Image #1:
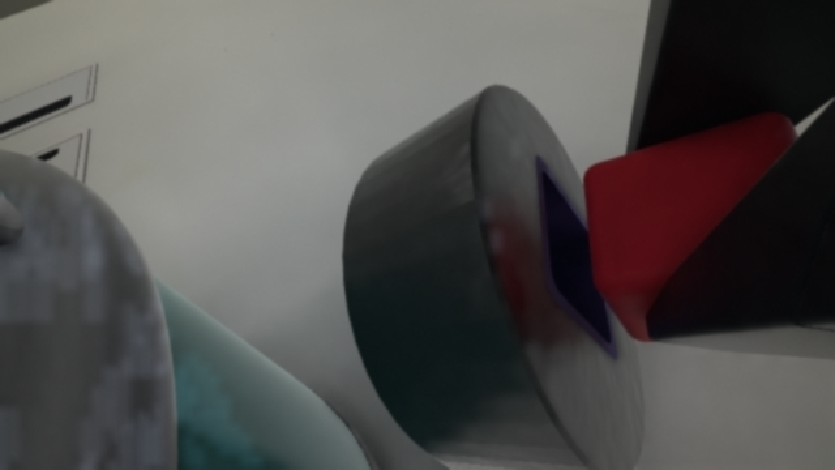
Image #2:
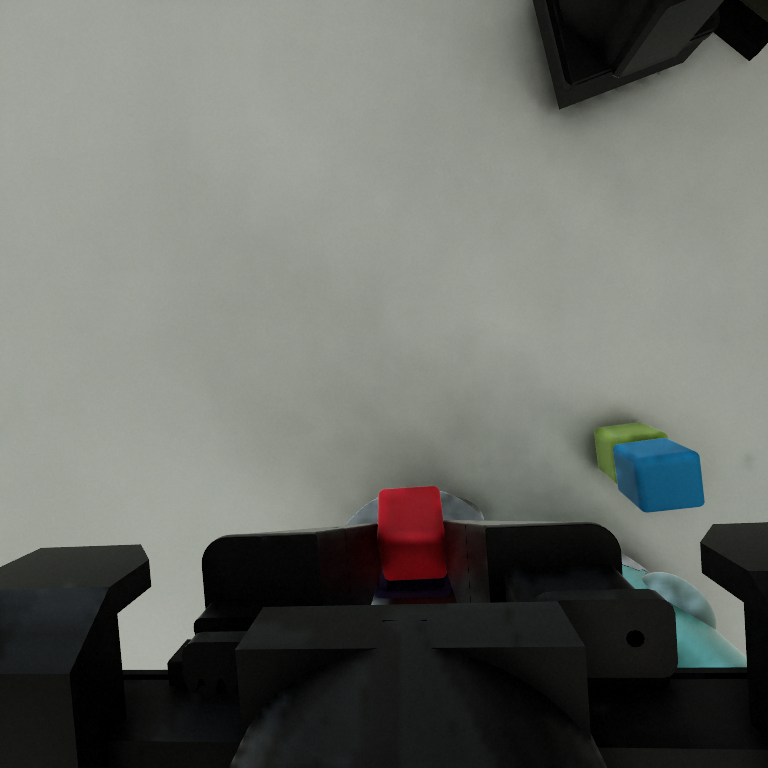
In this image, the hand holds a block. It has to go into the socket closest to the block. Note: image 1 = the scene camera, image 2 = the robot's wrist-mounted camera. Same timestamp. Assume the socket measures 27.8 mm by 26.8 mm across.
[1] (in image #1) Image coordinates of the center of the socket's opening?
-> (577, 256)

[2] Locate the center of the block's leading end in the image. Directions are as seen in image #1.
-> (604, 256)

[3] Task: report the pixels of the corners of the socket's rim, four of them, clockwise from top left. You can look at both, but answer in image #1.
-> (541, 165), (592, 238), (613, 348), (552, 285)

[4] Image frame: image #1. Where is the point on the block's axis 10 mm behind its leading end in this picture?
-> (670, 246)

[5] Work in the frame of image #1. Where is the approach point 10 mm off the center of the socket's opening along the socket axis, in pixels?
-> (634, 242)

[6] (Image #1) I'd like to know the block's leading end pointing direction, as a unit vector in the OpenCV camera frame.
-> [-0.78, 0.21, 0.59]

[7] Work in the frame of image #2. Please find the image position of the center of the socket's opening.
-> (411, 557)

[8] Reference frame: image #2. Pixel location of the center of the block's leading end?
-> (414, 551)

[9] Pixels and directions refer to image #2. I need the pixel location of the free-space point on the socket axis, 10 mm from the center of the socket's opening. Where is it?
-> (408, 544)

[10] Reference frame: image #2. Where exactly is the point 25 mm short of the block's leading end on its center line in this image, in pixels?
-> (409, 513)

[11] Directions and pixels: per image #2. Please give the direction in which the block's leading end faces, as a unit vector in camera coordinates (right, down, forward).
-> [0.11, 0.83, 0.54]

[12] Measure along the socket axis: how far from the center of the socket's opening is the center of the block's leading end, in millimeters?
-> 5.0 mm

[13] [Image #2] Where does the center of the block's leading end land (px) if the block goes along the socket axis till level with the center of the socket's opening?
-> (415, 558)

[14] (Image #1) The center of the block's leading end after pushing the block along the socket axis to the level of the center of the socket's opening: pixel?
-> (577, 263)

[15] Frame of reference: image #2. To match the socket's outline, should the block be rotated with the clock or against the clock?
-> with

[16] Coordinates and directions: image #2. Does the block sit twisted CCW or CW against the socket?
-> It sits twisted 3.0° CCW.

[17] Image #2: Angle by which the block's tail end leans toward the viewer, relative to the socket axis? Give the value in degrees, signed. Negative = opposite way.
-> -2.7

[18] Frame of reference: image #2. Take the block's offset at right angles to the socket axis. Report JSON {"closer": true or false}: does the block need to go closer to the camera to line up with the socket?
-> {"closer": false}

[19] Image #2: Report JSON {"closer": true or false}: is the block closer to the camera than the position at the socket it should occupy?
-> {"closer": true}

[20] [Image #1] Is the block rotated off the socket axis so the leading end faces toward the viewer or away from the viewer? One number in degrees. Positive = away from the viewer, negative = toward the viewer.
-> -1.0
